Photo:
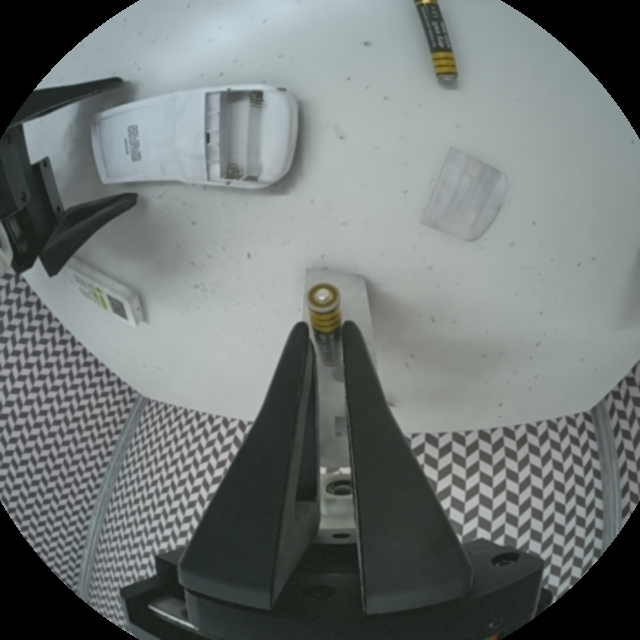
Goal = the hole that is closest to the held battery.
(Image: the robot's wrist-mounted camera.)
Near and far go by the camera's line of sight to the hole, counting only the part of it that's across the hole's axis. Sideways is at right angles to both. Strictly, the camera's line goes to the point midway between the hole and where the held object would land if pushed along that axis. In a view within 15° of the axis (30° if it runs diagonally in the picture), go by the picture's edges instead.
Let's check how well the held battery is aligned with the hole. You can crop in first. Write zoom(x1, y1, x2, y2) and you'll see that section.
zoom(270, 270, 390, 390)
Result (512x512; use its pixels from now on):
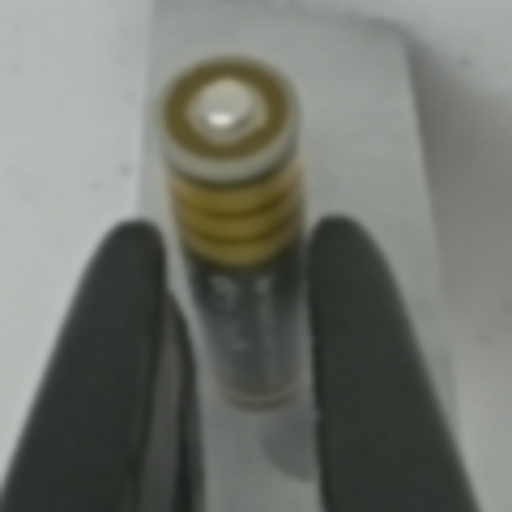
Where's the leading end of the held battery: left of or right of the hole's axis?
Left
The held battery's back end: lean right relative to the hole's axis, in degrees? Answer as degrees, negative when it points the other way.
-9
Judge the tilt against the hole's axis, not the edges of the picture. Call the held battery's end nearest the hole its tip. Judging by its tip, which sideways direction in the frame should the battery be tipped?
Left
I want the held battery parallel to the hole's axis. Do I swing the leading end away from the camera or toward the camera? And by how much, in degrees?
12° toward
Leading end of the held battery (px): (260, 370)
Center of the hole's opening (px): (312, 432)
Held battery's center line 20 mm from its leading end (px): (247, 274)
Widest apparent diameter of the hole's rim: 113 px
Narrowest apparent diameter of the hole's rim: 96 px
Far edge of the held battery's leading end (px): (275, 327)
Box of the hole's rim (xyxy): [256, 383, 366, 483]
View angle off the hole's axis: 31°
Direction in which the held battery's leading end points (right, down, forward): [0.09, 0.53, 0.84]
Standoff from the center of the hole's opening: 8.6 mm
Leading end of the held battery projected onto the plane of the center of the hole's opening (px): (246, 411)
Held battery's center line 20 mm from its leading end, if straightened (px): (300, 249)
